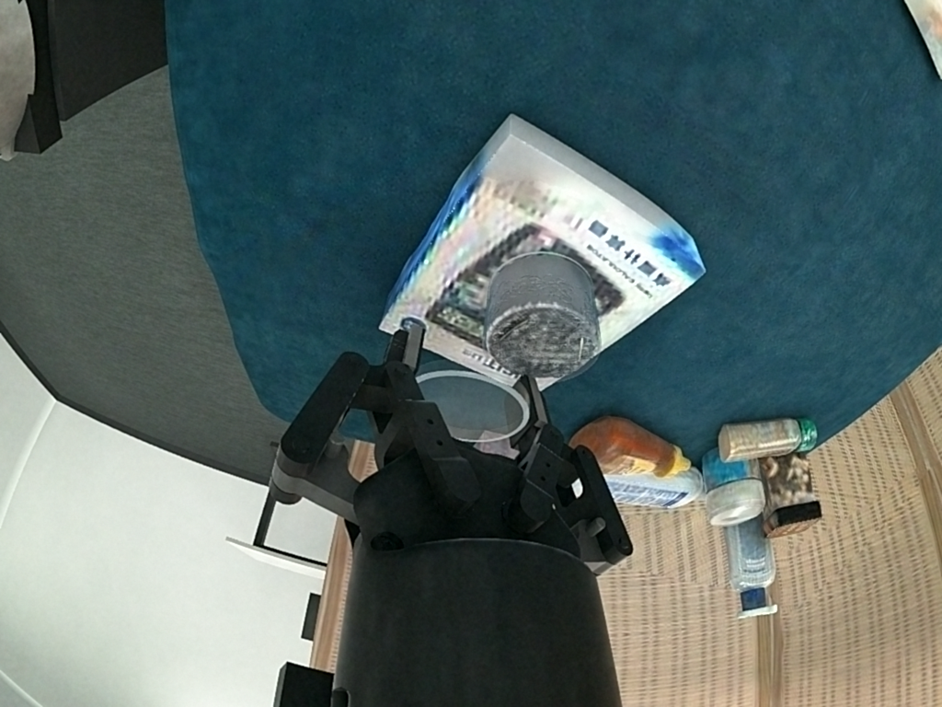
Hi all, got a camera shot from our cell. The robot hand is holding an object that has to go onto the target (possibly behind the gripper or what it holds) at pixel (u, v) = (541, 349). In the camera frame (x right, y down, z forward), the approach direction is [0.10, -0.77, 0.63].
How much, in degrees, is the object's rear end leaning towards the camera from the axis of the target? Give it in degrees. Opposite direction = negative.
1

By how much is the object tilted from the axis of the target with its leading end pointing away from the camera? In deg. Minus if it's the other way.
1

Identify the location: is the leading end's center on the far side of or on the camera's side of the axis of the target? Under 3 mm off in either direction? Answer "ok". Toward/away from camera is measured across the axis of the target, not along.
far side

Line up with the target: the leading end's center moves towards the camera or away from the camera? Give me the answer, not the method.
towards

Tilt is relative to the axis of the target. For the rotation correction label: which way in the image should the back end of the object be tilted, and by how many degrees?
Right, 2°

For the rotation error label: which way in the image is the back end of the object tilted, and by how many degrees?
Left, 2°

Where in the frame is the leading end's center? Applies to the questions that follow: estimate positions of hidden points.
(466, 399)

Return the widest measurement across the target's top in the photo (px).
119 px

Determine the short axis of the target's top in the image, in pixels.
78 px

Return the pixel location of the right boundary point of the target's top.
(600, 353)

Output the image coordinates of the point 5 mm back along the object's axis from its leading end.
(464, 407)

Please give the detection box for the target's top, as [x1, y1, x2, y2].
[482, 305, 601, 384]

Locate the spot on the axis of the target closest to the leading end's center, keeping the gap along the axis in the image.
(542, 389)

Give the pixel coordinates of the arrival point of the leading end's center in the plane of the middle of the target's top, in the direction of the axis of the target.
(471, 360)

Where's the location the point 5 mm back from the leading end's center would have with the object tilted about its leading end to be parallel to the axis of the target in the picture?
(465, 408)
